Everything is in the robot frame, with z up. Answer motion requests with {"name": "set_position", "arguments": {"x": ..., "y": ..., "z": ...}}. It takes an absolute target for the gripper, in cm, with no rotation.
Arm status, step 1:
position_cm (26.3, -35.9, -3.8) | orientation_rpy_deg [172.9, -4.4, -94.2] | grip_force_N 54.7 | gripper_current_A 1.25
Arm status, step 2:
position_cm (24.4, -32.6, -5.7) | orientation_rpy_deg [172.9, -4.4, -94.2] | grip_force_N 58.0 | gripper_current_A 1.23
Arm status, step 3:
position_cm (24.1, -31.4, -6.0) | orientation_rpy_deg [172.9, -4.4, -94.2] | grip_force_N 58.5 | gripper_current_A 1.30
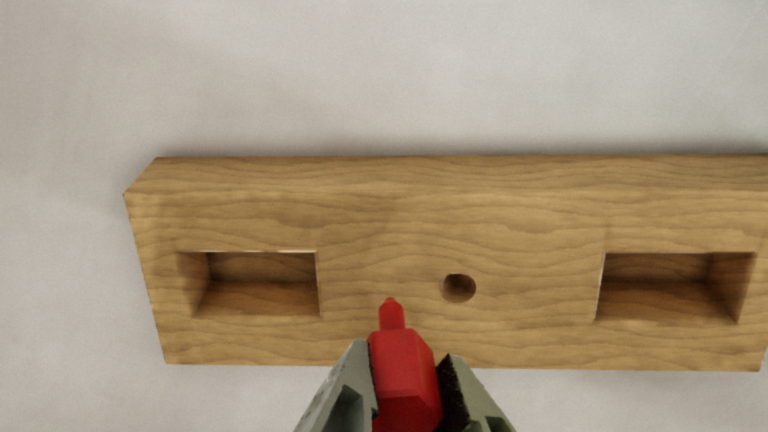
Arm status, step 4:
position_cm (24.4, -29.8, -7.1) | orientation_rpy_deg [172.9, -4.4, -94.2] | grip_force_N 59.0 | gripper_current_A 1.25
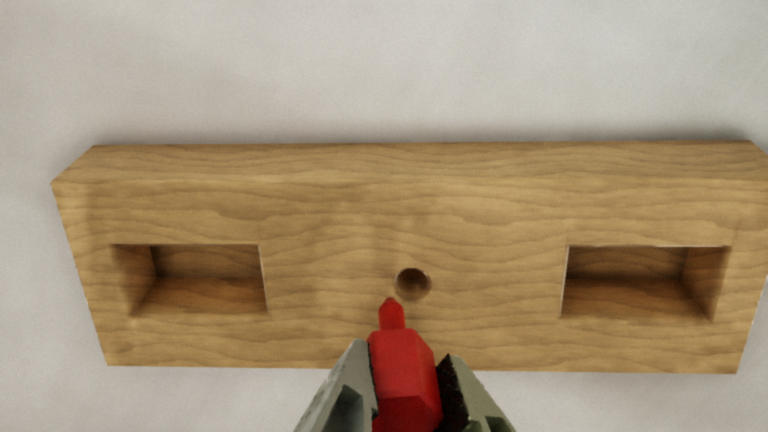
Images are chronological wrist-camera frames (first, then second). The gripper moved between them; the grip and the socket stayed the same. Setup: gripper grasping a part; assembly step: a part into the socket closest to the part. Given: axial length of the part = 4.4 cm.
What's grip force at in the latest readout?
59.0 N

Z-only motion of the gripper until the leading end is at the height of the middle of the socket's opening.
{"name": "set_position", "arguments": {"x": 24.4, "y": -29.8, "z": -7.5}}

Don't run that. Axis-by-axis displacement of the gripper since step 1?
(-1.9, 6.1, -3.3)
